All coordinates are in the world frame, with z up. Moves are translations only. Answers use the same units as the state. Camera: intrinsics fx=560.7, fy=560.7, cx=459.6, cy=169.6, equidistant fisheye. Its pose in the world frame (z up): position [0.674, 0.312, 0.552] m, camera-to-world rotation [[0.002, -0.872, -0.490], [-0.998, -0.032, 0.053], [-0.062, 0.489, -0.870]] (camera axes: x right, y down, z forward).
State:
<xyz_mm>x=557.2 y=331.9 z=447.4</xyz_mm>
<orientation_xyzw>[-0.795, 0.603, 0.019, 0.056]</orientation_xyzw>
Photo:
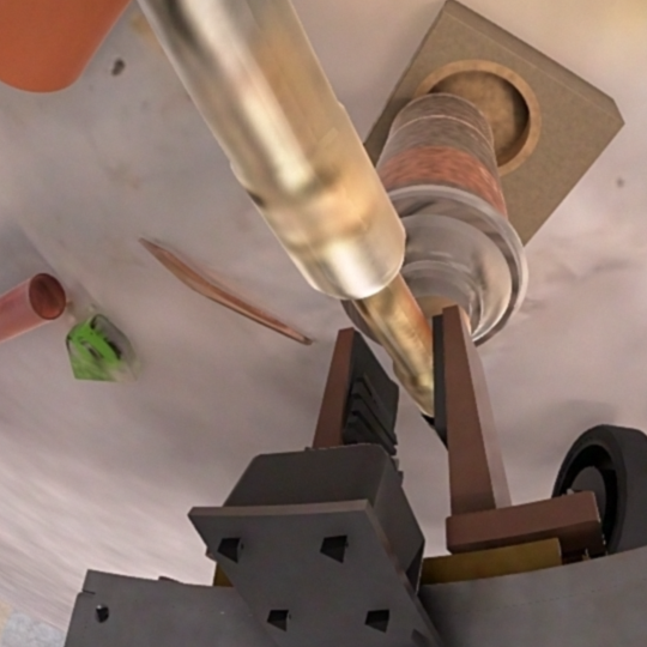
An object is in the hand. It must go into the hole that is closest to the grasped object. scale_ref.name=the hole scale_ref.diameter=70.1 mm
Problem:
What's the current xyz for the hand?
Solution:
x=557.2 y=331.9 z=447.4

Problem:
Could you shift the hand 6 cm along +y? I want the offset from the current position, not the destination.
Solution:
x=0.0 y=60.0 z=0.0

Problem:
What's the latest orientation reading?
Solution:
[-0.795, 0.603, 0.019, 0.056]
